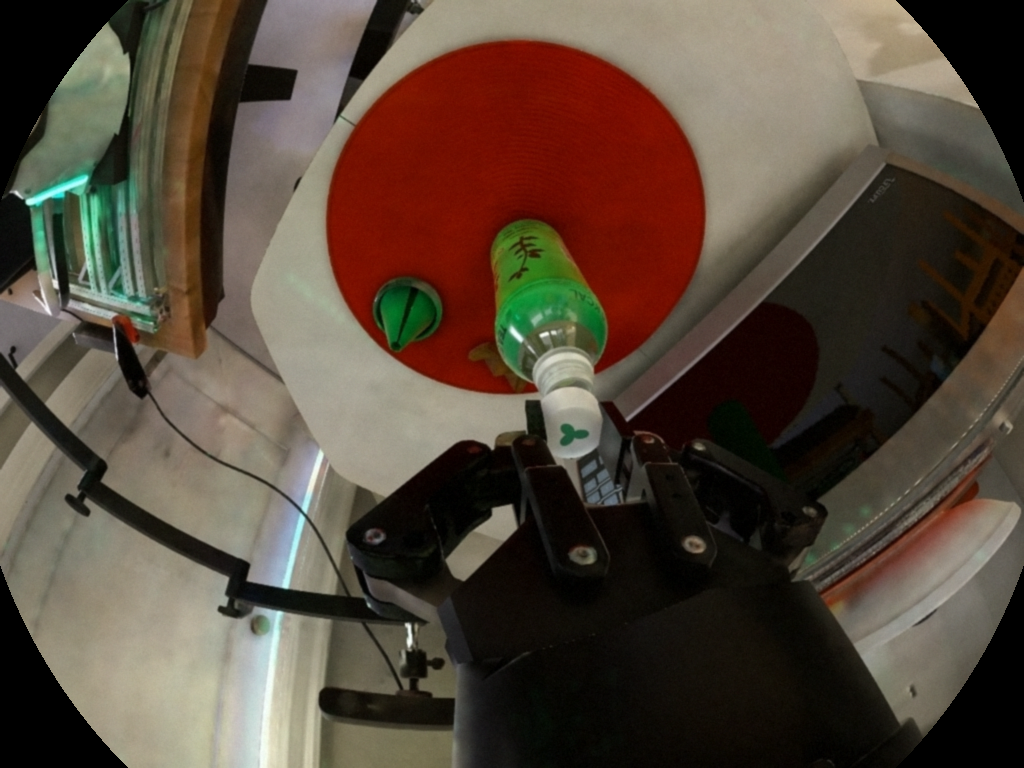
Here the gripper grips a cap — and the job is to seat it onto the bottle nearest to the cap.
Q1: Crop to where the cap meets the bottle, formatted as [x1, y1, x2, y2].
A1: [520, 350, 630, 460]
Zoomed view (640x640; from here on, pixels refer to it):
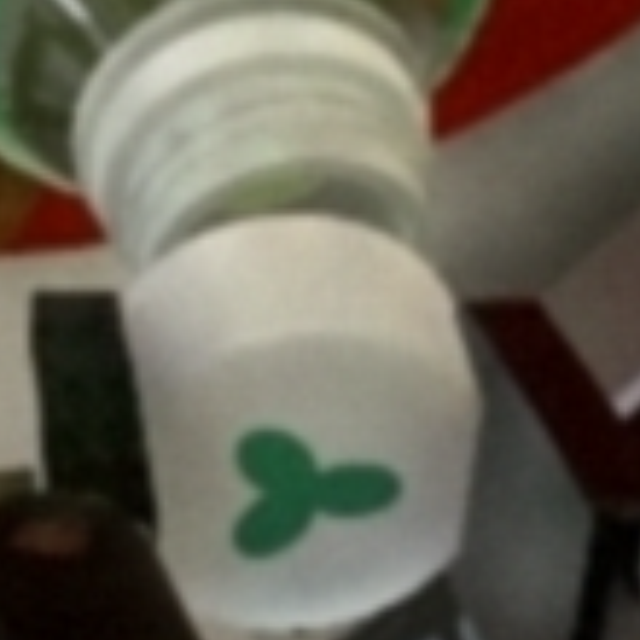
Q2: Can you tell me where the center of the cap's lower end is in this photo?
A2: [277, 366]
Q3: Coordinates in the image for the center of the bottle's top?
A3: [292, 274]
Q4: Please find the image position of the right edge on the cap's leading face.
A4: [457, 319]
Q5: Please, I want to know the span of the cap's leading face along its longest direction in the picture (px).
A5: 370 px
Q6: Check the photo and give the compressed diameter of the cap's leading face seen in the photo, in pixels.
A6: 294 px
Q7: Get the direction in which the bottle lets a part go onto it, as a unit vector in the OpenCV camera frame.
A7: [-0.07, -0.65, 0.76]
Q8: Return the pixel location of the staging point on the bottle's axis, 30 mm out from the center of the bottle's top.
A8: [366, 546]
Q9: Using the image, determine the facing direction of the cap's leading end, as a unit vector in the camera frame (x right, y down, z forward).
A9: [-0.01, -0.53, 0.85]
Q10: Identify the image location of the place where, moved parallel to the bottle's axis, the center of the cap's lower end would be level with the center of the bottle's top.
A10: [261, 300]
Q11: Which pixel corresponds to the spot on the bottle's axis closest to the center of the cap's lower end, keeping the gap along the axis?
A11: [310, 339]
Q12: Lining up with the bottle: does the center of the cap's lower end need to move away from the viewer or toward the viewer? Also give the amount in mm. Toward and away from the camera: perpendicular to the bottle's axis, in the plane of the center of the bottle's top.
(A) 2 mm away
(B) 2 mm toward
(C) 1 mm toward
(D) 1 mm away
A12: B
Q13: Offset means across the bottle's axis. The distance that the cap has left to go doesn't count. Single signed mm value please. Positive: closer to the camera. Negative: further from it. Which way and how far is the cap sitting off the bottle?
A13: -2
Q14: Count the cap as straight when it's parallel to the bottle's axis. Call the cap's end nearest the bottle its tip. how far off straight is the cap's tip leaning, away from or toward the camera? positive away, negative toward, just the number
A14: +9°
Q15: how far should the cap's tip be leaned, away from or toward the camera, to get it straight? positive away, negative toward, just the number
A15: -9°
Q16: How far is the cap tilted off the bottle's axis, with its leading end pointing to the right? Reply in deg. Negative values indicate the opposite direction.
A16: 1
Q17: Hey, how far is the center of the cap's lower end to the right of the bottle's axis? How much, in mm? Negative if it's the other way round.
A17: -3
